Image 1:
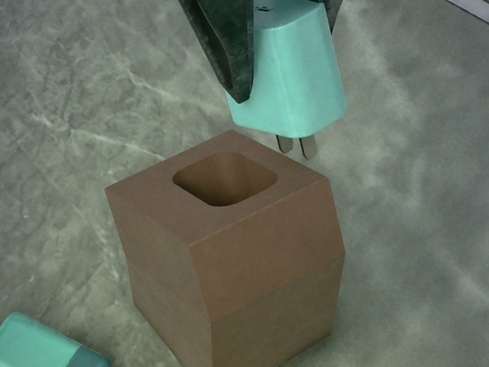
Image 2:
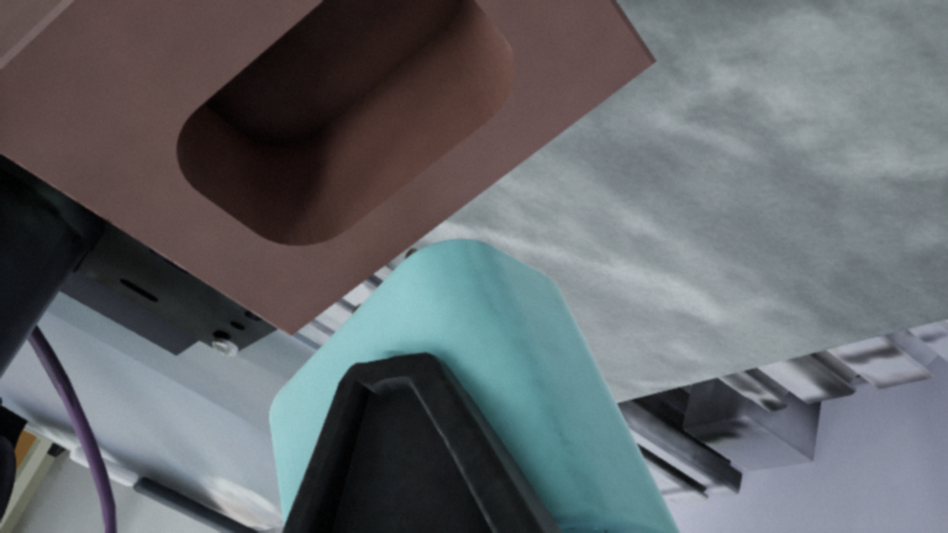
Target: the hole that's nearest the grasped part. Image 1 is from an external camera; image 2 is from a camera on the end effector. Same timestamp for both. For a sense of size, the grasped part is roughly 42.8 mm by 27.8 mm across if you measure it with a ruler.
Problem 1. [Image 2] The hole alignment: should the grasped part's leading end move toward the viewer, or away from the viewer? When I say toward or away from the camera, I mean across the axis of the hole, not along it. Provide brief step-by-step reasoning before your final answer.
Image 2: leading end at [391, 282], hole at [349, 115]
Image 1: leading end at [299, 154], hole at [224, 178]
Let g be the gap along the axis, d the offset away from image 2's camera, and s the offset to the right in image 2
s ≈ -1.3 mm
In image 2 it looks 25.5 mm out along the axis: 0.56 g + 0.83 d + 0.01 s = 25.5
In image 1 it looks 1.1 mm out along the axis: 0.9 g - 0.02 d + 0.43 s = 1.1
Solving: g = 2.5 mm, d = 29.1 mm
=> Toward

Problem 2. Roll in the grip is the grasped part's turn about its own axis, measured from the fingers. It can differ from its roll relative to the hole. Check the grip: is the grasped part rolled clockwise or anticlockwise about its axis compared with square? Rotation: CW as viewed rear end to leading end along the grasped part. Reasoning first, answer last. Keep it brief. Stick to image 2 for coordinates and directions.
Across its leading end, its midline runs from [363, 312] to [421, 251]
Square in the fingers, that would run from [356, 308] to [428, 255]
So it's rolled about 11° anticlockwise
=> Anticlockwise

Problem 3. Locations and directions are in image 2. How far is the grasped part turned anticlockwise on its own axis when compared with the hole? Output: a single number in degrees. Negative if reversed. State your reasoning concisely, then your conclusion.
Across its leading end, its midline runs from [363, 312] to [421, 251]
Matched to the hole, that would run from [356, 308] to [428, 255]
So it's rolled about 12° anticlockwise
=> 12
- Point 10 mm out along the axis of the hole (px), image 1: [217, 154]
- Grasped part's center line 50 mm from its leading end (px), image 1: [268, 29]
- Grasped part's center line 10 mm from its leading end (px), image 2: [406, 328]
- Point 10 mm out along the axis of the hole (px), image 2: [363, 159]
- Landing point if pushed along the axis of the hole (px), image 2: [388, 271]
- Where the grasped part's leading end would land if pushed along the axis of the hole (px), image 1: [300, 160]

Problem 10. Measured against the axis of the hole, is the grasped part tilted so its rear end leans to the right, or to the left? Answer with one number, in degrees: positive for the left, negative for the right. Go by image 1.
0

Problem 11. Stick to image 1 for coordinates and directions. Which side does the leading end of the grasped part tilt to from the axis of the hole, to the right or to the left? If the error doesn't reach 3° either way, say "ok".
ok
